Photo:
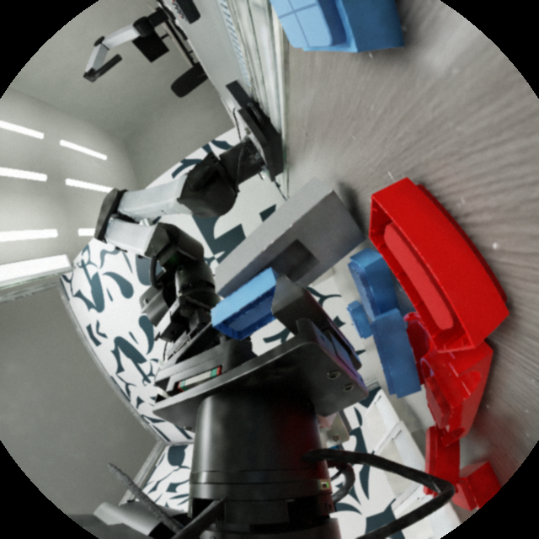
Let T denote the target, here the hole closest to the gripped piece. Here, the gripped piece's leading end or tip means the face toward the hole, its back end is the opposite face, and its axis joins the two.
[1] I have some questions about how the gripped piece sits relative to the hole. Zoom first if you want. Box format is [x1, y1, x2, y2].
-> [130, 210, 370, 450]
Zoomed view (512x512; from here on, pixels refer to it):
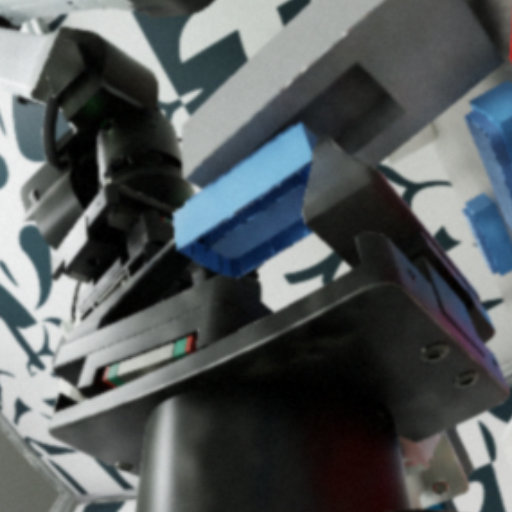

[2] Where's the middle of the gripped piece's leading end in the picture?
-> x=257, y=181

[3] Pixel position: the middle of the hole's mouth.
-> x=317, y=142

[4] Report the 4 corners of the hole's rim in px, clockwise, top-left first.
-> x=227, y=173, x=356, y=61, x=407, y=111, x=285, y=208

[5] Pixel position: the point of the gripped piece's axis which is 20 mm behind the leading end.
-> x=265, y=219

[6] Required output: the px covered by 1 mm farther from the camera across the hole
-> 1.9

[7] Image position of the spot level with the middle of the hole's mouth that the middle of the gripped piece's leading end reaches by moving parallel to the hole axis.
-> x=257, y=180

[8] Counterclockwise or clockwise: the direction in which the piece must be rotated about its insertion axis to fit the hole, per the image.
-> counterclockwise

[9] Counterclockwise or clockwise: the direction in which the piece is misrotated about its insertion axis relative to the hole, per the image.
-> clockwise

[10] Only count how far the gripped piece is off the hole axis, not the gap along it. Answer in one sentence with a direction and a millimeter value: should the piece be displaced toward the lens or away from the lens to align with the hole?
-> It should be displaced 10.8 mm toward the lens.

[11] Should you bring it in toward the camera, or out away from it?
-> In toward the camera

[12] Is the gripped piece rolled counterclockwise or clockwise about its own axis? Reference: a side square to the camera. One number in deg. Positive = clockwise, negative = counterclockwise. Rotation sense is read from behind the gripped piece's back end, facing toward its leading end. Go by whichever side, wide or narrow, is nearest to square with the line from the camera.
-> -31
